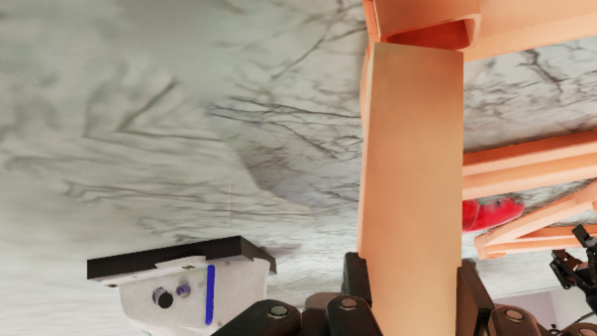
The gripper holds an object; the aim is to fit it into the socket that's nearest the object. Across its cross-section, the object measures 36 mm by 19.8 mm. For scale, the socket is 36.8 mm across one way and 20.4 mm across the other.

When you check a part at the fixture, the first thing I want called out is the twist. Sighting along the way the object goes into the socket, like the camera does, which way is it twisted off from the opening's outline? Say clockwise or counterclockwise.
clockwise
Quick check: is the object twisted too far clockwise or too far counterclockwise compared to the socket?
clockwise
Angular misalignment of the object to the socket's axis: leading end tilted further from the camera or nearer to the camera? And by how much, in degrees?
4° further
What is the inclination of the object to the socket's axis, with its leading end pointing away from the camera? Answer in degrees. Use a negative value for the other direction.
4
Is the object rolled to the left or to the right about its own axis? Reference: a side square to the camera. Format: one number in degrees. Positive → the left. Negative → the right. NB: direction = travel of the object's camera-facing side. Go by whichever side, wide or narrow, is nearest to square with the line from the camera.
-10
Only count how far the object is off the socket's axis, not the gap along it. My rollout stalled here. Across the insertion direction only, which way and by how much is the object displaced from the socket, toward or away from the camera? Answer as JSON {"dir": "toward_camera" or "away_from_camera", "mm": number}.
{"dir": "toward_camera", "mm": 4}
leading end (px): x=414, y=61
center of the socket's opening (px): x=429, y=41
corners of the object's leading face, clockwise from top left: x=373, y=41, x=465, y=51, x=451, y=80, x=367, y=70
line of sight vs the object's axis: 55°
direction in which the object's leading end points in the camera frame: [0.07, -0.96, 0.25]
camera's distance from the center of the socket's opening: 21.5 cm
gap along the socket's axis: 10 mm
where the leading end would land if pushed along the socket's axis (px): x=410, y=41
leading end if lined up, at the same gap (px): x=433, y=62
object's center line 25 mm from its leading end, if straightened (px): x=425, y=117
